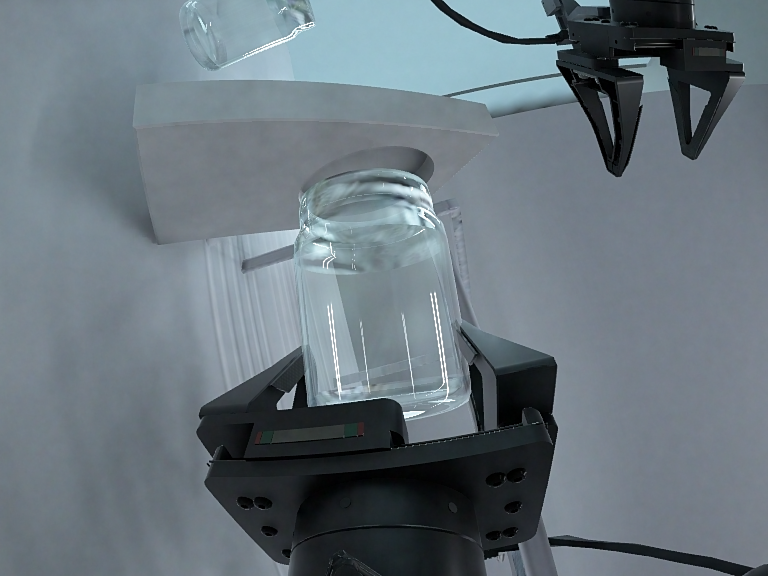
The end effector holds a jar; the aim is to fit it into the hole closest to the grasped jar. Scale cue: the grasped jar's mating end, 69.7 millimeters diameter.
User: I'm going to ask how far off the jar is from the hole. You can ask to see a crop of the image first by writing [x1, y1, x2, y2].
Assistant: [120, 40, 500, 420]
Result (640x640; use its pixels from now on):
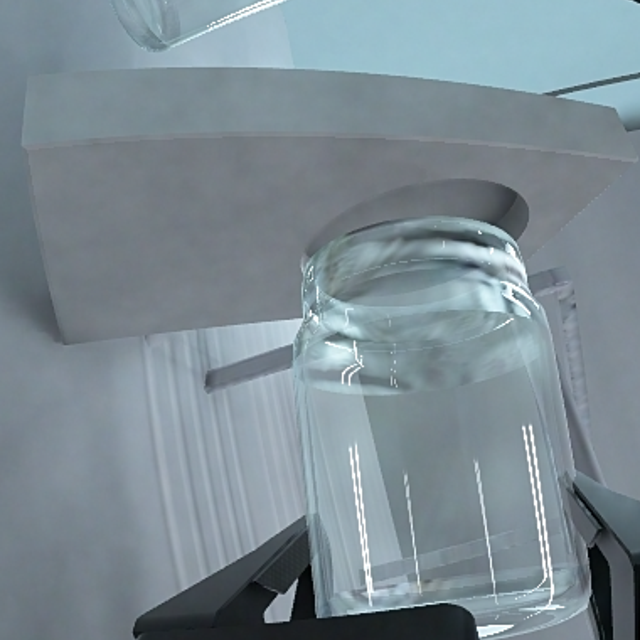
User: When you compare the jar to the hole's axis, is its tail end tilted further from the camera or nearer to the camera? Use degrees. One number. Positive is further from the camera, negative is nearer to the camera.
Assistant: -1
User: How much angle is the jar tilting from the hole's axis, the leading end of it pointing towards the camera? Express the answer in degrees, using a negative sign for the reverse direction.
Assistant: -1
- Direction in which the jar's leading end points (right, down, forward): [-0.13, -0.97, 0.21]
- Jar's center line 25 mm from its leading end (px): x=421, y=343
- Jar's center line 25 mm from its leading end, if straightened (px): x=431, y=341
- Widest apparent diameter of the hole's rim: 234 px
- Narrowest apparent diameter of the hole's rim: 104 px
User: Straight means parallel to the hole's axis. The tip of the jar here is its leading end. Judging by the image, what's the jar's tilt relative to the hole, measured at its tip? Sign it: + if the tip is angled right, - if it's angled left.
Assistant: 7°
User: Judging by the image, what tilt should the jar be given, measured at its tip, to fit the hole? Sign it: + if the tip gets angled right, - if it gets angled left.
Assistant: -7°
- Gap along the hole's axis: 4 mm
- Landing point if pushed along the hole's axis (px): x=408, y=258
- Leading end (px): x=411, y=269
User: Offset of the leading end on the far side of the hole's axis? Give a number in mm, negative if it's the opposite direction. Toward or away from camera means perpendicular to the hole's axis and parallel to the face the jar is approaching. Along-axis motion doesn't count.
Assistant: 7
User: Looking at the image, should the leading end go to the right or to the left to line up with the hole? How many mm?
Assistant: 4 mm right
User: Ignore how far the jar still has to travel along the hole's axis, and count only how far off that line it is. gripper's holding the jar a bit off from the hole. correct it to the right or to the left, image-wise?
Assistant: to the right
